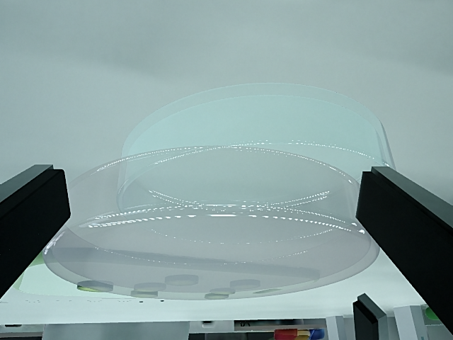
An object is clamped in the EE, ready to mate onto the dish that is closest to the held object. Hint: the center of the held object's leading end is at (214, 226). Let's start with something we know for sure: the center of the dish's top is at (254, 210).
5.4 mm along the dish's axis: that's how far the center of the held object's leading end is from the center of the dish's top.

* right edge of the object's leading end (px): (361, 220)
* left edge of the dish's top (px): (121, 216)
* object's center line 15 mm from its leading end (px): (214, 268)
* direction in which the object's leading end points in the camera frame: [-0.03, -0.87, 0.50]
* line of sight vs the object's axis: 69 deg
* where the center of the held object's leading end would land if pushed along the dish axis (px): (213, 212)
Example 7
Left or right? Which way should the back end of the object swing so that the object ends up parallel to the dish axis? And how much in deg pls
0 deg
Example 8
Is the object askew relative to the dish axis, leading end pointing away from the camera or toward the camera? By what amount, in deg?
away, 3 deg
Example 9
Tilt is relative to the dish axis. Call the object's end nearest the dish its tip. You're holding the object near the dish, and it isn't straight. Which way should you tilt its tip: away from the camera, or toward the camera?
toward
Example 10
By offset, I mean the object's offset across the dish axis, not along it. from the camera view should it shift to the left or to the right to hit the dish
to the right
